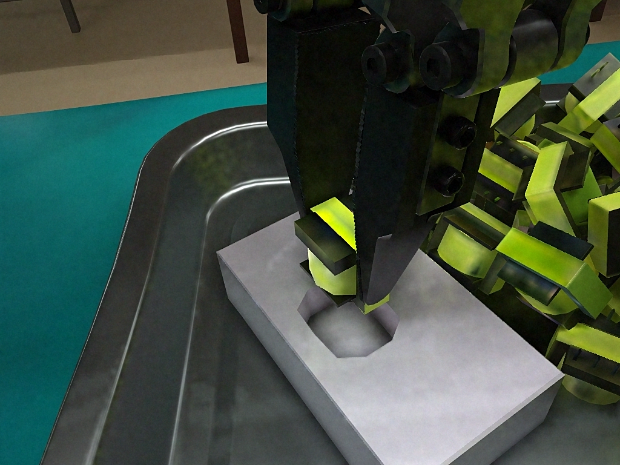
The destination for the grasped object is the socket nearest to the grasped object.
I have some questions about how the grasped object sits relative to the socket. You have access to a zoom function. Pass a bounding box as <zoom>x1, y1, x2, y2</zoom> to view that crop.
<zoom>270, 210, 470, 410</zoom>
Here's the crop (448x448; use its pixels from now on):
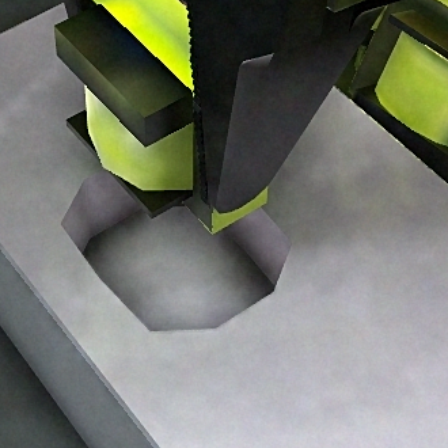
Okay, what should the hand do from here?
Shift the grasped object 8.8 mm towards the camera. Then push it straight in.
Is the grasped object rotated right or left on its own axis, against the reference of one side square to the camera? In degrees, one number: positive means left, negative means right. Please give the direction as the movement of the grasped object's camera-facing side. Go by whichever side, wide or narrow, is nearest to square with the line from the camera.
-36.0
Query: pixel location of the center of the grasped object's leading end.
(174, 151)
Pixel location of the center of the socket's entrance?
(174, 233)
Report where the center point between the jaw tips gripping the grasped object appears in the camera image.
(170, 147)
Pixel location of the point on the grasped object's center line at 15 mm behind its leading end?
(173, 59)
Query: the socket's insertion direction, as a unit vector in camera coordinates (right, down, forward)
[0.06, 0.71, 0.70]
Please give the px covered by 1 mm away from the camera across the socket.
7.1
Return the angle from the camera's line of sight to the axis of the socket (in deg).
36.9°
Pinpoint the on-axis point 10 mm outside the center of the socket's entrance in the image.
(173, 177)
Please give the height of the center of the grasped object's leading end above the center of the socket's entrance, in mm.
3.9 mm
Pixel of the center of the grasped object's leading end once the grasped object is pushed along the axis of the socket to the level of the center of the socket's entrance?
(175, 173)
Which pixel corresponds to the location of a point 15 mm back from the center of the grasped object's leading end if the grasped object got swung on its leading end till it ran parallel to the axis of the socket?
(172, 61)
